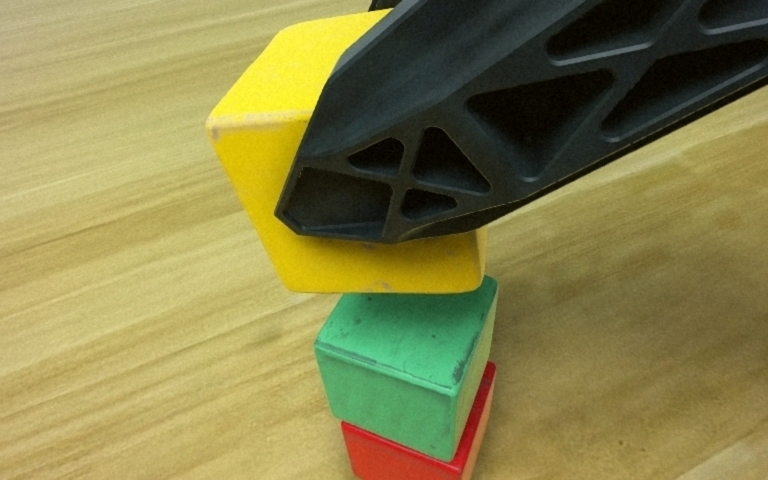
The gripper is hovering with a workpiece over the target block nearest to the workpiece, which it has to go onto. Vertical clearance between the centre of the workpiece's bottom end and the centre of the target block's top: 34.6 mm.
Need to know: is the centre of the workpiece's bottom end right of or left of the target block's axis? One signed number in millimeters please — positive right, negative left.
-2.1
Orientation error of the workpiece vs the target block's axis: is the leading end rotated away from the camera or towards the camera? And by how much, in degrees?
3° towards
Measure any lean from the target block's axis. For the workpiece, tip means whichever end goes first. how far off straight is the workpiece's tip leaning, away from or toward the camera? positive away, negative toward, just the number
-3°
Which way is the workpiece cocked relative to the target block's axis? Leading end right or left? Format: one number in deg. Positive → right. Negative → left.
8
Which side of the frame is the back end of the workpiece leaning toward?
Left
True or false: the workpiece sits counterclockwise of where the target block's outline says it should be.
True.
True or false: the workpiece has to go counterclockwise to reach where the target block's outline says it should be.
False.
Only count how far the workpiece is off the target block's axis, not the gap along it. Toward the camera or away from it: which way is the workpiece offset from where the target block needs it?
Toward
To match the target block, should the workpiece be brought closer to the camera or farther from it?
Farther
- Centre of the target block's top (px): [409, 308]
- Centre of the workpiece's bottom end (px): [396, 228]
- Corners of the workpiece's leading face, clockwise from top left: [334, 179], [492, 169], [483, 297], [283, 296]
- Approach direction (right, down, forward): [0.06, 0.71, 0.70]
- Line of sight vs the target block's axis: 38°
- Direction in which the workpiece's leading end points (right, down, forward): [0.21, 0.73, 0.65]
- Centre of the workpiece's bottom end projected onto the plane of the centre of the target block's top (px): [402, 322]
